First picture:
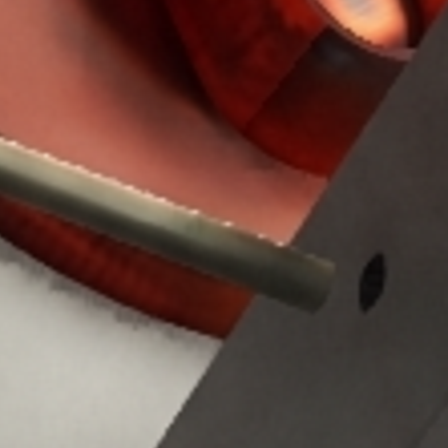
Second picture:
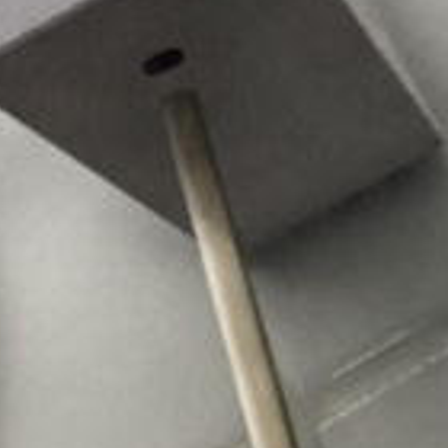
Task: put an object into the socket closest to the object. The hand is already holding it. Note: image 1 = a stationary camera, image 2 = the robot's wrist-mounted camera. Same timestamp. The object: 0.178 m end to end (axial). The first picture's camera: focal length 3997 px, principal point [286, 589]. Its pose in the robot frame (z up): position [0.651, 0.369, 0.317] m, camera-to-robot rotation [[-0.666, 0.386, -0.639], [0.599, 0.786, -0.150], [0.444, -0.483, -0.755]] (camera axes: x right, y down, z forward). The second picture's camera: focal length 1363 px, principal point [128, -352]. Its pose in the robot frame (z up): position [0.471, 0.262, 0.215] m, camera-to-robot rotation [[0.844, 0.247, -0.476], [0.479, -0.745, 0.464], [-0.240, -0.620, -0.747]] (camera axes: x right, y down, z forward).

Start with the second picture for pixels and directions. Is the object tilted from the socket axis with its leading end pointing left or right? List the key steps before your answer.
Leading end at [179, 99]
20 mm back along its center line: [229, 279]
If it were straight, that would be at [250, 271]
The difference has a component of 22.4 px left
At about 9.81 px/mm, that's 22.4 / 9.81 = 2.3 mm
Its back end leans asin(2.3 / 20) = 7° that way, so its leading end points right
Answer: Right

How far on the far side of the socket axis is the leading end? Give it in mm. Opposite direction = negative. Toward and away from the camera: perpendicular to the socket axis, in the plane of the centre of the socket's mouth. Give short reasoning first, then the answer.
The second picture: leading end at [179, 99], socket at [163, 62]
The first picture: leading end at [322, 288], socket at [372, 282]
Let g be the gap along the axis, d the offset away from the second picture's camera, and s the offset to the right in the second picture
s ≈ 0.1 mm
In the second picture it looks 4.4 mm out along the axis: 0.9 g + 0.43 d = 4.4
In the first picture it looks 1.7 mm across the axis (down is positive): 0.6 d + 0.8 s = 1.7
Solving: g = 3.6 mm, d = 2.7 mm
Answer: 2.7
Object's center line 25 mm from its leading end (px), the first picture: [63, 190]
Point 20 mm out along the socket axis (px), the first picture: [164, 226]
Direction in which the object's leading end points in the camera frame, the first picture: [0.89, 0.31, 0.34]
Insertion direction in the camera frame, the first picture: [0.90, 0.21, 0.39]
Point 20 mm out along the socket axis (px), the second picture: [232, 230]
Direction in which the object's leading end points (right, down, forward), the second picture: [-0.23, -0.70, 0.68]
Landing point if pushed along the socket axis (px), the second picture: [167, 71]
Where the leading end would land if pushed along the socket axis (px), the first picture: [358, 298]

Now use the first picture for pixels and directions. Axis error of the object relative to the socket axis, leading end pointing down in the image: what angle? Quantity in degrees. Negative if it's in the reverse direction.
6

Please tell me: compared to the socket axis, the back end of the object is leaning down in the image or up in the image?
Up

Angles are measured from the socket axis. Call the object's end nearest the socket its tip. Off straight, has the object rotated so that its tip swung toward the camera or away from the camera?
Toward the camera

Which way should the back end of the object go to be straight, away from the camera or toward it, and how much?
Toward the camera, 4 degrees.
